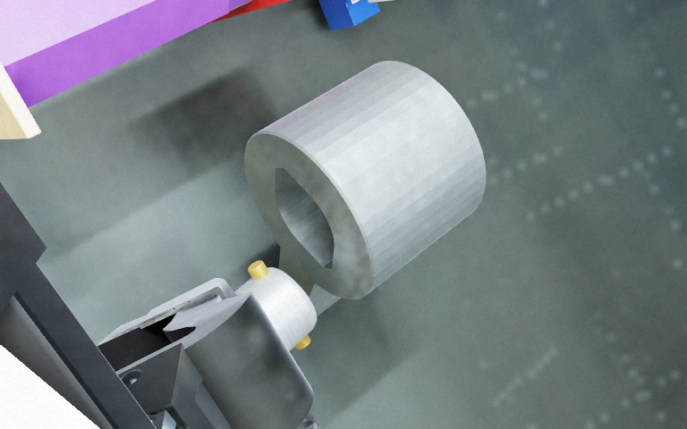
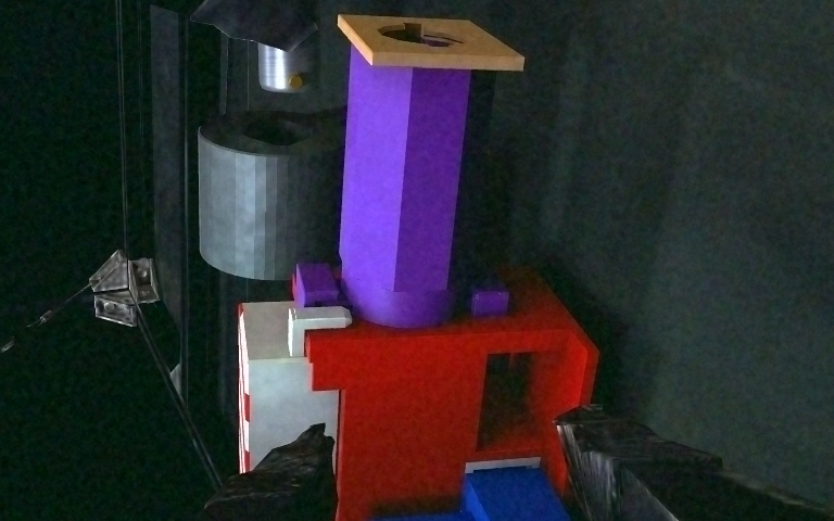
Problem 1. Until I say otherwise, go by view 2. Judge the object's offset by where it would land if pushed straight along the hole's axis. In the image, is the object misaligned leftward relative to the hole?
No
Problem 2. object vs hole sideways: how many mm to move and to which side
3.9 mm, left
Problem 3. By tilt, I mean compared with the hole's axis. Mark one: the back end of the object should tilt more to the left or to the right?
right
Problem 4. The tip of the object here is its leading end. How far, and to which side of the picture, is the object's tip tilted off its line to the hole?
3° to the right
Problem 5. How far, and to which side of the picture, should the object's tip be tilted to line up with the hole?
3° to the left
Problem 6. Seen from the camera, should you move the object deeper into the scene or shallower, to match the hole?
Shallower
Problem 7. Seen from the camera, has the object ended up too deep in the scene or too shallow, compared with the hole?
Too deep
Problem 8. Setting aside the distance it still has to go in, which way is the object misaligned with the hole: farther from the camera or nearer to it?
Farther
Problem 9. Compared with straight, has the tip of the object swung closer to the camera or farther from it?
closer
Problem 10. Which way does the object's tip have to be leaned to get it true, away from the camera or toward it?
Away
